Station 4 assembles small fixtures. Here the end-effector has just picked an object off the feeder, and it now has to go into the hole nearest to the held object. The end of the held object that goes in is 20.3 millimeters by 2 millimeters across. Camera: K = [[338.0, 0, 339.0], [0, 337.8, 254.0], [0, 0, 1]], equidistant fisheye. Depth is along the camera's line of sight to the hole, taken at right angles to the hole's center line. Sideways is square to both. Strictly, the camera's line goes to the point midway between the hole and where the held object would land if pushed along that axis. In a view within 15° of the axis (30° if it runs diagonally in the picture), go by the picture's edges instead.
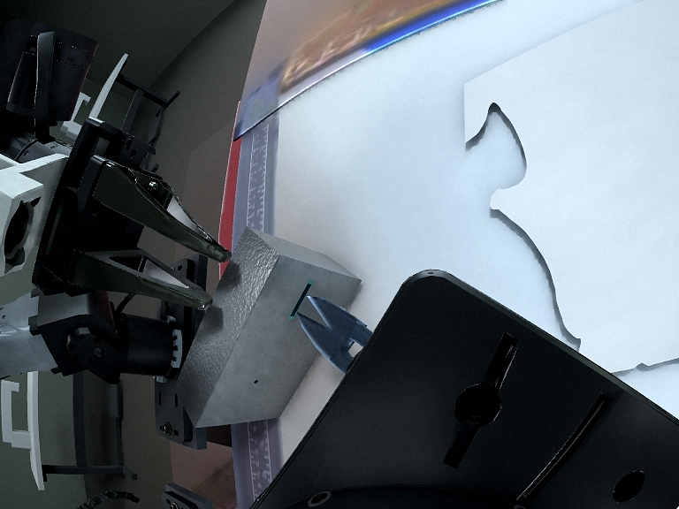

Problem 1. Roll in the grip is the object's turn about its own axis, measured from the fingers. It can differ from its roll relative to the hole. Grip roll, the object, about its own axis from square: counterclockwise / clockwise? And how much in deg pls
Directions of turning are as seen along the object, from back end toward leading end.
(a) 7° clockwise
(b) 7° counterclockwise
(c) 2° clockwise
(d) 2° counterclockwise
a

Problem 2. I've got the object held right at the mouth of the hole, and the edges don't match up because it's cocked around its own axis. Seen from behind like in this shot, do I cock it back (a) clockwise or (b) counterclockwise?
b

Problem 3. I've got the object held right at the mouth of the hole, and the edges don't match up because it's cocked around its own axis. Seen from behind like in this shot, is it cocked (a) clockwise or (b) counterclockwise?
a

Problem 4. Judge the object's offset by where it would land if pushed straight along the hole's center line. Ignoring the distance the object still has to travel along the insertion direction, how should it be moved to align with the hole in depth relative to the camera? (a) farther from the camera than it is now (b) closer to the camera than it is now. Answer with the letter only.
a

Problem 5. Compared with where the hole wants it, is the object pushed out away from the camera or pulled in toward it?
Pulled in
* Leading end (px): (302, 303)
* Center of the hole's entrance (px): (300, 300)
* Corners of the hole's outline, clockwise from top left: (307, 283), (311, 284), (293, 316), (290, 315)
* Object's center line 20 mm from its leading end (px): (327, 326)
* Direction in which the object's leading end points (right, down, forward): [-0.67, -0.45, 0.59]
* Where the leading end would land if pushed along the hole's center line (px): (291, 293)
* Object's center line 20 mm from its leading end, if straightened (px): (326, 326)
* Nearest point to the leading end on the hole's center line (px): (311, 310)
